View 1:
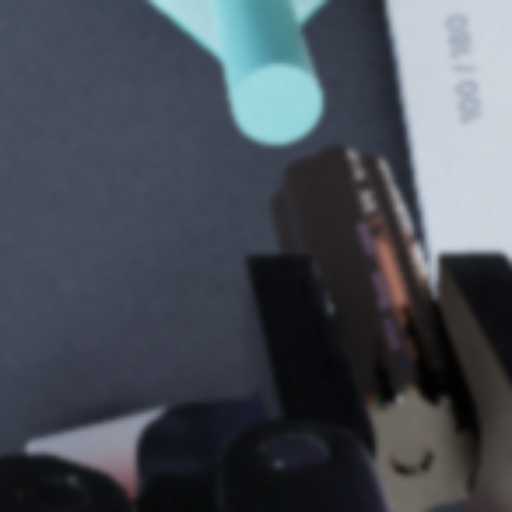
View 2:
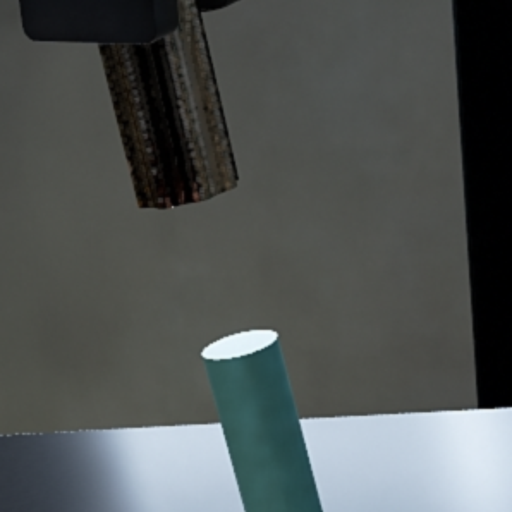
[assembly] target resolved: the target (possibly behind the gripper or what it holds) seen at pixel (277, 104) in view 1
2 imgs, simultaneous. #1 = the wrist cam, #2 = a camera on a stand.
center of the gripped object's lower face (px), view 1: (335, 203)
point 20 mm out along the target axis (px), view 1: (299, 185)
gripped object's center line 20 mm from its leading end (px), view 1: (365, 302)
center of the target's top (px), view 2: (239, 344)
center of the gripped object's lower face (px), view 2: (188, 192)
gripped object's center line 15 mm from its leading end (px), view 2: (164, 90)
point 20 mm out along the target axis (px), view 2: (206, 218)
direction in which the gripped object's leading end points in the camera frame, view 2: [0.22, 0.91, 0.36]
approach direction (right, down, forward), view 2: [0.25, 0.90, 0.35]
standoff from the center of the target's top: 25 mm
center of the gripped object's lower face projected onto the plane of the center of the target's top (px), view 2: (231, 353)
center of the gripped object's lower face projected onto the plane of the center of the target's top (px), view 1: (304, 100)
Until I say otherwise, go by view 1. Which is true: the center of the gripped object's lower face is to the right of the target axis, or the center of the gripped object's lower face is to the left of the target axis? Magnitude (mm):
4 mm right
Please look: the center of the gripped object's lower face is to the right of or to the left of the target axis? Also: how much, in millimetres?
4 mm right
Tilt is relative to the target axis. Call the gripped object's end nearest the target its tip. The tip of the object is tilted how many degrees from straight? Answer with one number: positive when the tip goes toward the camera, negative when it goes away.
-2°
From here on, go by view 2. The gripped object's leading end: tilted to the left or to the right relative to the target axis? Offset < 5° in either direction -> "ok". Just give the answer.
ok
